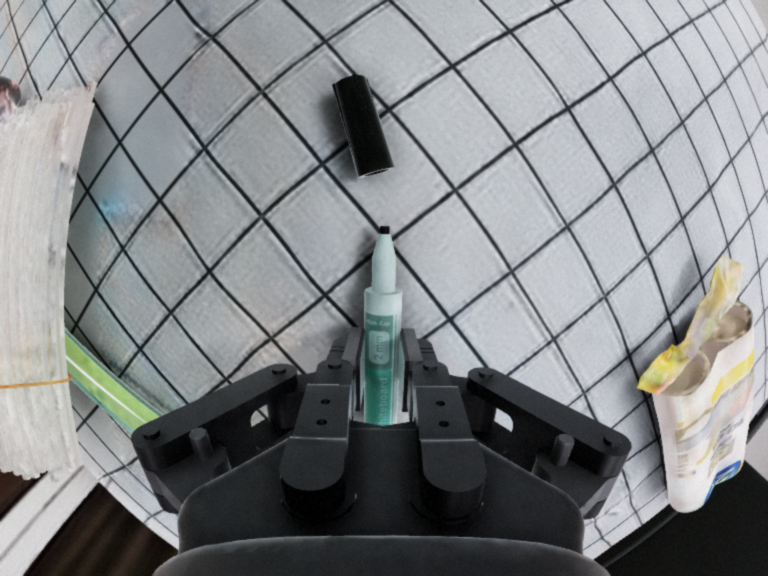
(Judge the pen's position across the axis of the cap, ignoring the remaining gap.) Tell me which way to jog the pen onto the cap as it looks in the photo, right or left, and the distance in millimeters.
Right, 3 millimeters

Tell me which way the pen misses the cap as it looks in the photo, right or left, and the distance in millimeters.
Left, 3 millimeters

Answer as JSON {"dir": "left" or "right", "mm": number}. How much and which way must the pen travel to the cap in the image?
{"dir": "right", "mm": 3}

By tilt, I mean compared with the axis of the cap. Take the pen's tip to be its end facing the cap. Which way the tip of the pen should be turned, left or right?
It should be turned to the left.

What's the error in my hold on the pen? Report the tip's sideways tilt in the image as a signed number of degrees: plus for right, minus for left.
17°

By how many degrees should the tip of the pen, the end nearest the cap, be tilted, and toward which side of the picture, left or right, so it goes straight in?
17° to the left
